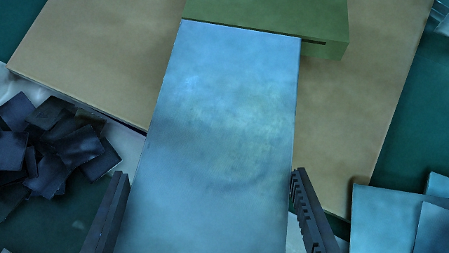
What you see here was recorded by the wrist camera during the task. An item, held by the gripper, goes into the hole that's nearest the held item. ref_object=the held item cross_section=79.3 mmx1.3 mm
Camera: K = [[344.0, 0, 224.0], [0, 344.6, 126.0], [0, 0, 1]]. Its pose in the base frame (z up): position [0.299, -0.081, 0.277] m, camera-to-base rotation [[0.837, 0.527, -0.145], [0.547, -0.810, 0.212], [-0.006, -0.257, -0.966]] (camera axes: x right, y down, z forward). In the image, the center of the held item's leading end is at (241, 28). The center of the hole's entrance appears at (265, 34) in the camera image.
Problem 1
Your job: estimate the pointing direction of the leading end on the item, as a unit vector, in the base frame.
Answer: [-0.39, 0.89, -0.23]
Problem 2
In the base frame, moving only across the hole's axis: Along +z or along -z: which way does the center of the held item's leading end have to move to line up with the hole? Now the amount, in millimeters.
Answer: 4.6 mm -z
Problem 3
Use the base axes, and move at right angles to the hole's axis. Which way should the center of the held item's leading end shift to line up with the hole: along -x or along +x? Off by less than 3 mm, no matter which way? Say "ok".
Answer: +x
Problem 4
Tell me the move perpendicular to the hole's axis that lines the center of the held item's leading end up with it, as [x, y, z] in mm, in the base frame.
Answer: [15.7, 5.5, -4.6]
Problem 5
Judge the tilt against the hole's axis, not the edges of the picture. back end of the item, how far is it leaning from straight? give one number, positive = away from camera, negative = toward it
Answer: +4°
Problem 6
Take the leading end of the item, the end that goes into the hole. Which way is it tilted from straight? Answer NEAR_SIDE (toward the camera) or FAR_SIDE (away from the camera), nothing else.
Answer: NEAR_SIDE
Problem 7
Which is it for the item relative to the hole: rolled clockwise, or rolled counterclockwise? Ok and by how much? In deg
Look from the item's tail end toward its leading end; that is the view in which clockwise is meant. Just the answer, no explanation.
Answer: 0 degrees
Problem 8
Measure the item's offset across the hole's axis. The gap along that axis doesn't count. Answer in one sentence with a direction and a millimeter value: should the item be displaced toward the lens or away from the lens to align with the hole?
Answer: It should be displaced 4.8 mm away from the lens.
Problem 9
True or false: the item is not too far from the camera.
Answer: True
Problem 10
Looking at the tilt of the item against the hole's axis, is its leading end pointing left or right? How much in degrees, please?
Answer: 1 degree right
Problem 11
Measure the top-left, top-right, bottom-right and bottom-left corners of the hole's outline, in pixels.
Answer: (206, 23), (326, 42), (324, 45), (206, 26)
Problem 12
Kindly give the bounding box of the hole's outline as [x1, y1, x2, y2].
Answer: [206, 23, 326, 45]
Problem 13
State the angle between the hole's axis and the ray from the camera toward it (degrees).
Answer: 42
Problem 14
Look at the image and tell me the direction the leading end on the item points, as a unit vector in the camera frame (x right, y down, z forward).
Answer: [0.16, -0.87, 0.46]
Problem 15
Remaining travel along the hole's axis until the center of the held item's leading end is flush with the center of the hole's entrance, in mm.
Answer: 3.3 mm
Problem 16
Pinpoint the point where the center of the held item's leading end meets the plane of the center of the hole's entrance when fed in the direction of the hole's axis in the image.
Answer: (241, 25)
